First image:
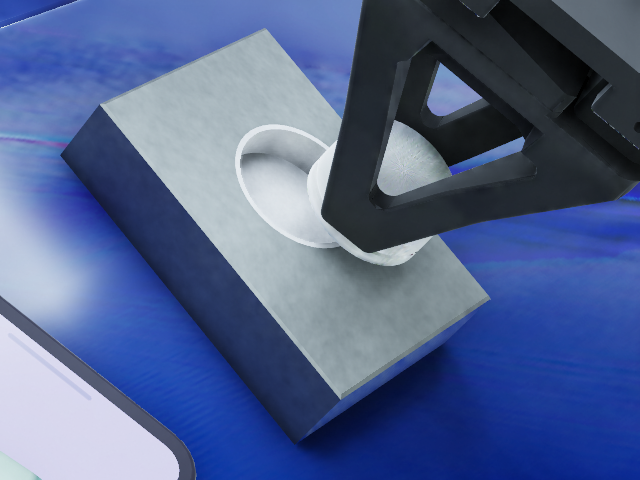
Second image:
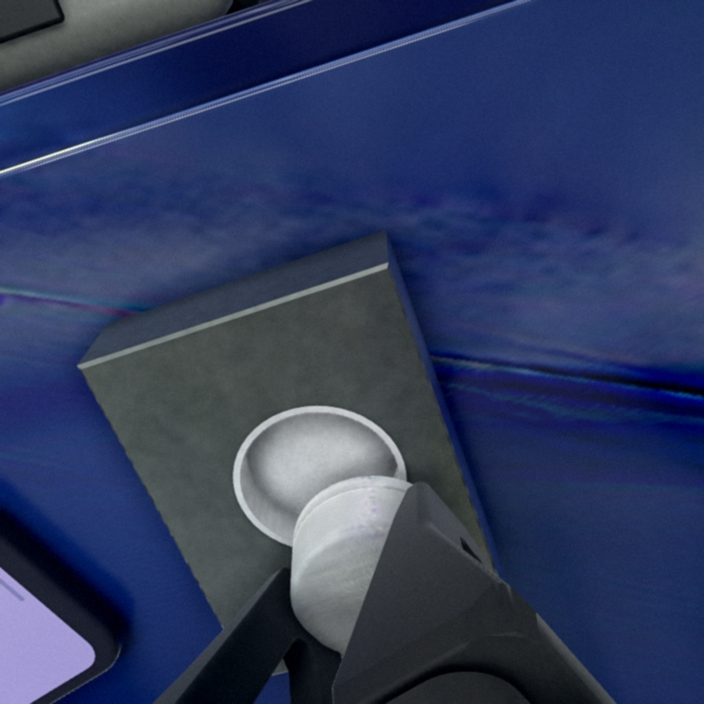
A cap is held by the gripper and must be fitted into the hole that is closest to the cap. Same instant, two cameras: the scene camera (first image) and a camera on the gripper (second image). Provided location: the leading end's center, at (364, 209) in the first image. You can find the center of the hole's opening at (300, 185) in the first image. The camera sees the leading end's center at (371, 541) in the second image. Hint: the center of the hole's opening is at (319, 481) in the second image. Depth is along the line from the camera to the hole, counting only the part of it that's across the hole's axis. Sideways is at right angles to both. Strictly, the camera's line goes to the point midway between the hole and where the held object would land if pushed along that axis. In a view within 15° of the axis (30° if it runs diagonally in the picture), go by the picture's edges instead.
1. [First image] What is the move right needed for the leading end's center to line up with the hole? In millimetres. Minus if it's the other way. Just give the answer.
-14.4
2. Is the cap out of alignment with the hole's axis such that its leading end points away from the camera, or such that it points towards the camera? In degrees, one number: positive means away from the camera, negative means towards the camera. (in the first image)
-1.4
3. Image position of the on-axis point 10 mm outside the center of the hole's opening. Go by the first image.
(322, 160)
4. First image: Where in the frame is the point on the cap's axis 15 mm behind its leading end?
(400, 171)
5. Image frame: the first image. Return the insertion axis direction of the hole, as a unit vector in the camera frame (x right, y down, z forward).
[-0.51, 0.55, 0.66]
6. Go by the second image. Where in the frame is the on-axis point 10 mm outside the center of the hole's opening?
(316, 512)
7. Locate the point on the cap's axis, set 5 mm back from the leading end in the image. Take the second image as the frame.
(372, 558)
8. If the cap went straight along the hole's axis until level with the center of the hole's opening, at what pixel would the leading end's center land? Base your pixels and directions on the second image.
(371, 525)
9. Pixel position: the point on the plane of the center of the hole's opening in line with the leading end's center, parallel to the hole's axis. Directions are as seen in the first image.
(352, 221)
